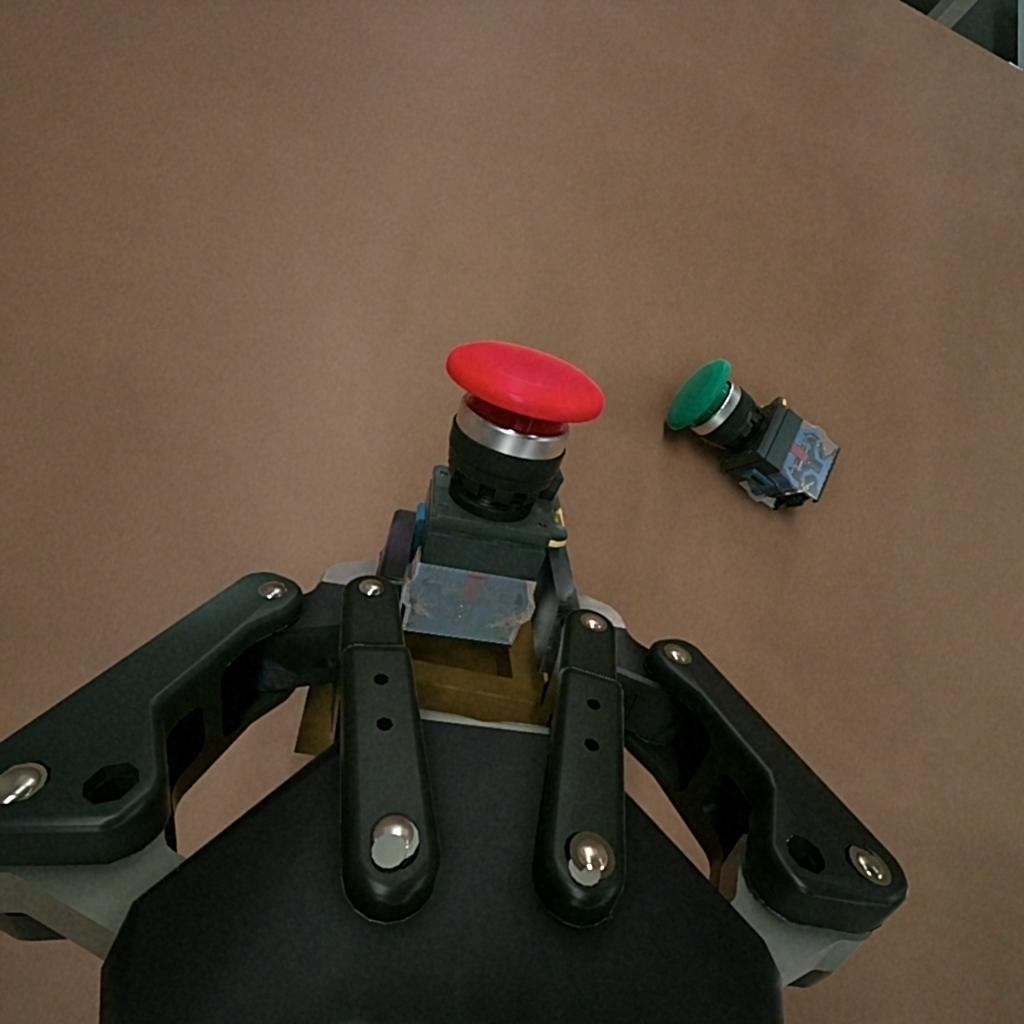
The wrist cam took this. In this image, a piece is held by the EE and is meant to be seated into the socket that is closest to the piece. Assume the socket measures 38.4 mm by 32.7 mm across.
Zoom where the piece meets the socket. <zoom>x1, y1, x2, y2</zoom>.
<zoom>210, 250, 790, 830</zoom>
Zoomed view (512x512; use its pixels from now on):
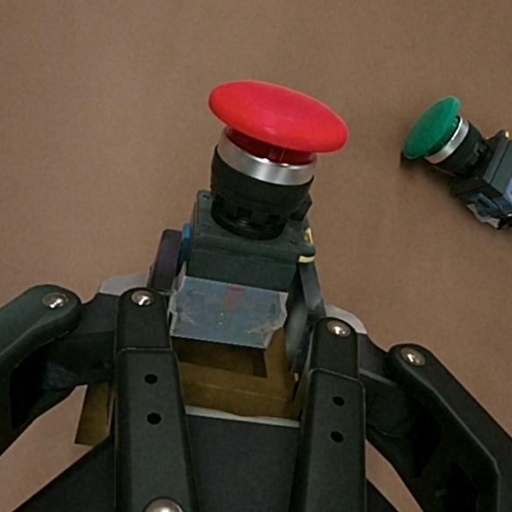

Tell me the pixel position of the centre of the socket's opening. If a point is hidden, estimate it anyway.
(210, 337)

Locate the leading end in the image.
(216, 318)

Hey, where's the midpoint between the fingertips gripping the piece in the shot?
(232, 261)

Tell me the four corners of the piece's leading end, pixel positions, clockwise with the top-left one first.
(173, 285), (257, 299), (264, 354), (167, 341)

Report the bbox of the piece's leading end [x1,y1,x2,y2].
[167, 285, 264, 354]

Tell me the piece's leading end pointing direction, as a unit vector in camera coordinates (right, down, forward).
[-0.28, 0.83, 0.49]

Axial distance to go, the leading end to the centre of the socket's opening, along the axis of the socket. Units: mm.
6.6 mm

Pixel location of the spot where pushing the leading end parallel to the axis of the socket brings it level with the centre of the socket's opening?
(211, 333)

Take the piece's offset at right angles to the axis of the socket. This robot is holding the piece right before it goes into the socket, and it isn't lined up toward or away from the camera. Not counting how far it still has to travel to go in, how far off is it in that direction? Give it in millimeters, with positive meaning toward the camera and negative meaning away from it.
-2.6 mm

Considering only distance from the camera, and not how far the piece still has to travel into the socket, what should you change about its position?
Move it closer to the camera

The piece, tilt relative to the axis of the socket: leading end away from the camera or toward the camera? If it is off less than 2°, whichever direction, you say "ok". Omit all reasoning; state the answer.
away

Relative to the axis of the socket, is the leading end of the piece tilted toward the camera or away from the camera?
away

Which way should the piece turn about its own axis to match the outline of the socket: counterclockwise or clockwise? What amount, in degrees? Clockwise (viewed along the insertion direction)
3° clockwise

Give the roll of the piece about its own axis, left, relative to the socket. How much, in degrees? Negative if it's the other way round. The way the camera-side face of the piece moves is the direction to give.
-3

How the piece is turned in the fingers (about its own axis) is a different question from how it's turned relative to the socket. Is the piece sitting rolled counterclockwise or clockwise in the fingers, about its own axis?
counterclockwise

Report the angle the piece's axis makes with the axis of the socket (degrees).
10
